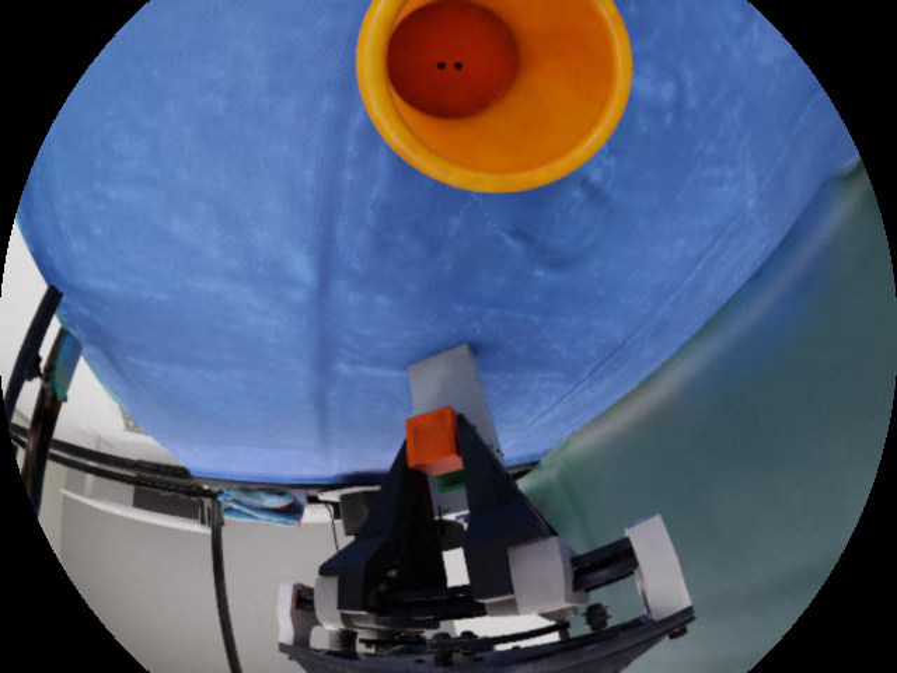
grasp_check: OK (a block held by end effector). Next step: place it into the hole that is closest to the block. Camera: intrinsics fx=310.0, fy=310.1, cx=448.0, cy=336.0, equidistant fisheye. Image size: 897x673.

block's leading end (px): (451, 449)
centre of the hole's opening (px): (458, 462)
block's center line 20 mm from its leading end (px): (433, 438)
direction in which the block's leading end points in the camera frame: [0.44, 0.54, 0.72]
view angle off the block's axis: 30°
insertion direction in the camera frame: [0.36, 0.50, 0.78]
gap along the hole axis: 28 mm
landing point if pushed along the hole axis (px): (467, 457)
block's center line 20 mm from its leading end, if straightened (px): (436, 441)
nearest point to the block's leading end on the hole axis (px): (441, 455)

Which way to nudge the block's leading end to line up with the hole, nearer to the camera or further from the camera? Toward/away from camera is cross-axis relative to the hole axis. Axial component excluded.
further

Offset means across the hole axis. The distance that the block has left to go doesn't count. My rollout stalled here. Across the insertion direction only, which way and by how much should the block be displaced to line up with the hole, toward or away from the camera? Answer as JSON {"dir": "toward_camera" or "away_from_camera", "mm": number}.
{"dir": "away_from_camera", "mm": 3}

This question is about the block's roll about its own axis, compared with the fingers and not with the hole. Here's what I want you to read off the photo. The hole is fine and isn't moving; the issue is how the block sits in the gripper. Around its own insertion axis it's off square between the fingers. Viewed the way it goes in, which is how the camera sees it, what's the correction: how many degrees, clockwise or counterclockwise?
5 degrees counterclockwise

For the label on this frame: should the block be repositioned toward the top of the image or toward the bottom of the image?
Bottom

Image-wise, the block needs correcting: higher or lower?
Lower

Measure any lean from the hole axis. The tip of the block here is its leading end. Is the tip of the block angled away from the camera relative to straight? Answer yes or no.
no

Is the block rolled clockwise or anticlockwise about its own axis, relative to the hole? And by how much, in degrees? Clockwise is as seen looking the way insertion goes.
clockwise, 3°
